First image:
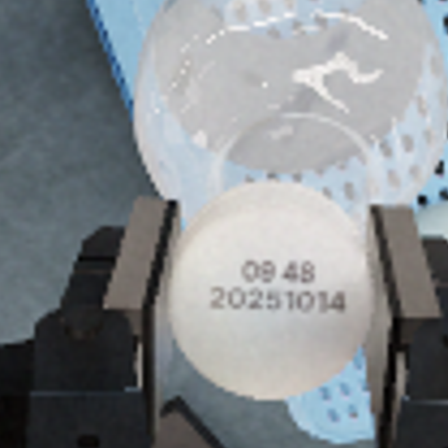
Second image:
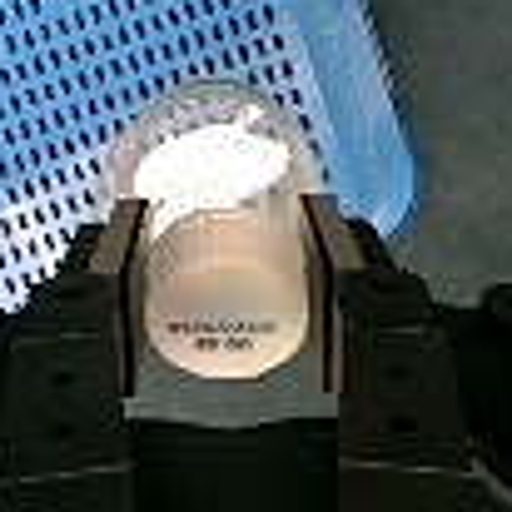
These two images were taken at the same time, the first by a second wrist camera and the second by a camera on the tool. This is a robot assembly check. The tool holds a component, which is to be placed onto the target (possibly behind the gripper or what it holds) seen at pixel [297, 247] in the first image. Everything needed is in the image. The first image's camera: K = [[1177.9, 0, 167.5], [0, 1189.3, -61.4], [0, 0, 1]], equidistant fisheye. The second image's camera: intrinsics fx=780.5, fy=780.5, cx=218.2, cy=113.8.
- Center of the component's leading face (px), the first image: x=270, y=279
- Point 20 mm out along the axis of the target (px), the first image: x=299, y=328
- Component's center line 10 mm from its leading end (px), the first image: x=270, y=295
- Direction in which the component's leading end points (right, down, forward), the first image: [0.08, 0.05, 1.00]
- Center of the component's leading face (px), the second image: x=226, y=267
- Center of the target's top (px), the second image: x=205, y=254
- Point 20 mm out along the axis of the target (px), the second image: x=202, y=286
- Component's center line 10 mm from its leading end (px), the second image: x=227, y=304
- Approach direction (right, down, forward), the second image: [0.02, -0.10, 0.99]
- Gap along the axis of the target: 8.7 mm
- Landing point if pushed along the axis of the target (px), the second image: x=226, y=254
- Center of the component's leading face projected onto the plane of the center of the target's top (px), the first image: x=270, y=245
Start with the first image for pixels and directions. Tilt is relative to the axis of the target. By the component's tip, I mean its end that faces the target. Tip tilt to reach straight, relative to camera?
24° toward the camera.
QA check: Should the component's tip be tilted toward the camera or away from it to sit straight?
The tip should be tilted 24° toward the camera.
